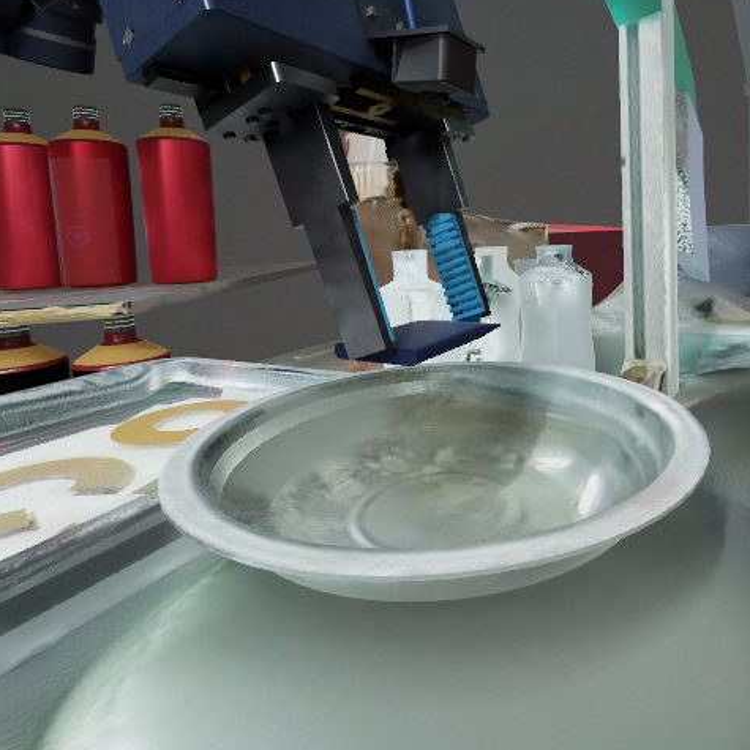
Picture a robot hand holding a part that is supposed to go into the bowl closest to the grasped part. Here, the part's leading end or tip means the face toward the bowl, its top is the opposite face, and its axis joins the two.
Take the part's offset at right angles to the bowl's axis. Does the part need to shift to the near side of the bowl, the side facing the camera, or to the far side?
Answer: far

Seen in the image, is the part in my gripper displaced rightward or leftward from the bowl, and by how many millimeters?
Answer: Leftward, 9.5 mm

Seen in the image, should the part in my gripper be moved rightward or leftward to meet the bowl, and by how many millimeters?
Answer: Rightward, 9.5 mm
